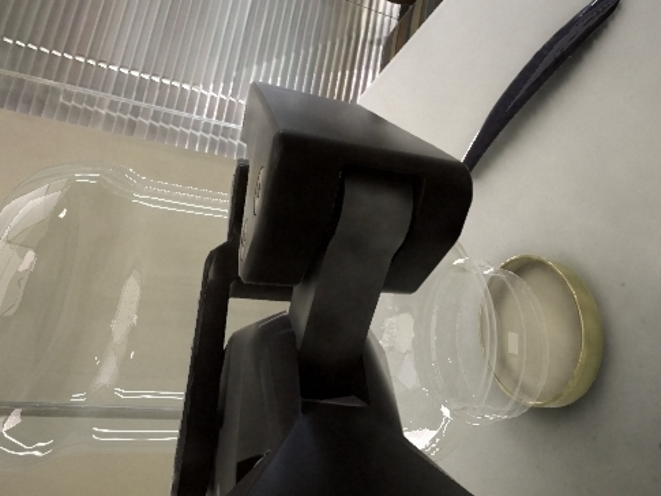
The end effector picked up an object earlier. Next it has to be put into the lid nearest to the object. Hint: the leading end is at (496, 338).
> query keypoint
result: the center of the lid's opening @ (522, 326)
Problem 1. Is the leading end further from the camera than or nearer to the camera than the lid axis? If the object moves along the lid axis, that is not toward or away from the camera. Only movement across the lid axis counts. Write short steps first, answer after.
Leading end at (496, 338), lid at (522, 326)
Gap along the axis ≈ 21.1 mm
Pushed straight in, it lands at (536, 343)
Its miss has a component of 14.1 px nearer to the camera
Scale that way ≈ 1.65 px/mm
Offset = 14.1 / 1.65 = 8.5 mm
Final answer: nearer

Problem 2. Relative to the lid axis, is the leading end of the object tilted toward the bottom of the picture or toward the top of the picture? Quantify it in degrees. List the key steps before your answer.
Leading end at (496, 338)
50 mm back along its center line: (388, 328)
If it were straight, that would be at (388, 326)
The difference has a component of 1.4 px toward the bottom of the picture
At about 2.72 px/mm, that's 1.4 / 2.72 = 0.5 mm
Its rear end leans asin(0.5 / 50) = 1° that way, so its leading end points toward the top of the picture
Final answer: 1° up
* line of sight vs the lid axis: 48°
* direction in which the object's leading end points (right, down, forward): [0.94, 0.19, 0.29]
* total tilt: 1°
